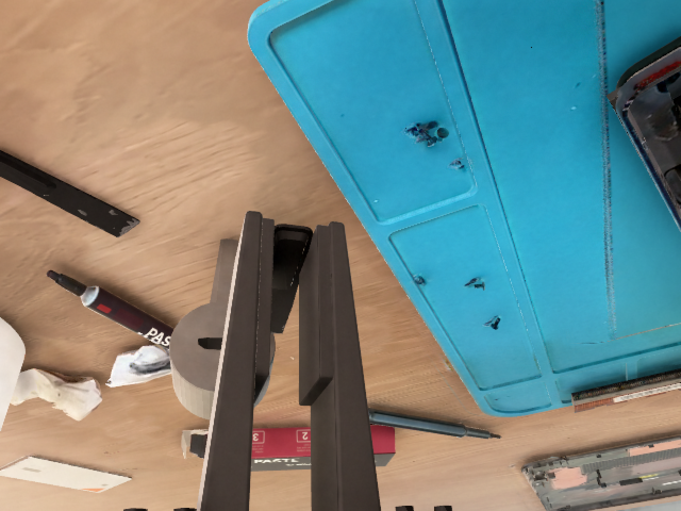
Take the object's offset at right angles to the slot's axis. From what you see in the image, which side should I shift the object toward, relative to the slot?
The left
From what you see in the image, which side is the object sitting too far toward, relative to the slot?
The right
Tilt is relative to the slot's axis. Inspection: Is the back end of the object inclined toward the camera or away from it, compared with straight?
The back end is inclined 4° toward the camera.
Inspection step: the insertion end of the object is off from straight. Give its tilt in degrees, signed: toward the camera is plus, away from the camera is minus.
-4°
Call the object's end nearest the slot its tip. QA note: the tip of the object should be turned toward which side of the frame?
Right
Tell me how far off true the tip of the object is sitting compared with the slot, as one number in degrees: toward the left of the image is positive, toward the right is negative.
5°
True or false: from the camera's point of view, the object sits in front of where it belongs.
True
